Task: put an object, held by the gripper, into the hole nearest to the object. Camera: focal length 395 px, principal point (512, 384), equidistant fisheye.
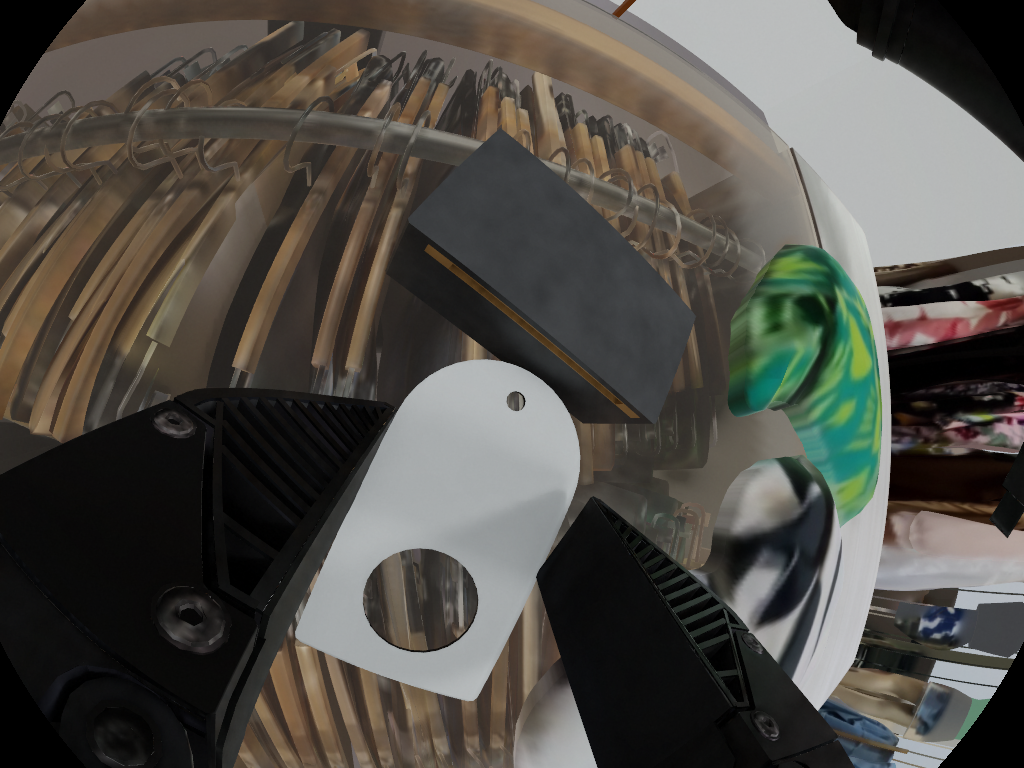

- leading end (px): (528, 372)
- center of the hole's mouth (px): (543, 340)
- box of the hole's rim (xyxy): [448, 263, 623, 404]
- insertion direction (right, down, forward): [0.49, -0.82, 0.31]
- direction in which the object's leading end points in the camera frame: [0.41, -0.86, 0.30]
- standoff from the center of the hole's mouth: 1.6 mm
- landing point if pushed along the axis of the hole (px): (531, 367)
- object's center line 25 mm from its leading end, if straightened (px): (480, 454)
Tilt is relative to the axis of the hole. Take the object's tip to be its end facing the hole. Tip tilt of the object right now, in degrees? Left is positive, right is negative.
+5°
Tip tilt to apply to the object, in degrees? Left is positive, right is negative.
-5°
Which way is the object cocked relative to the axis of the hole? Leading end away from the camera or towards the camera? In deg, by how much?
0°
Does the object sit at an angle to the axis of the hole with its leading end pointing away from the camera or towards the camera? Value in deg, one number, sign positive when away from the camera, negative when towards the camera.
0
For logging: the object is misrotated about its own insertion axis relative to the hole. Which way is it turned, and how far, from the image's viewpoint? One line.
counterclockwise 9 degrees
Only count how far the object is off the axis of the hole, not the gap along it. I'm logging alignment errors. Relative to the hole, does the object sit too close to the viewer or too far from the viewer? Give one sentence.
It sits too far from the viewer.
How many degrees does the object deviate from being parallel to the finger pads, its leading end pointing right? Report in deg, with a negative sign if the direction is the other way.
+1
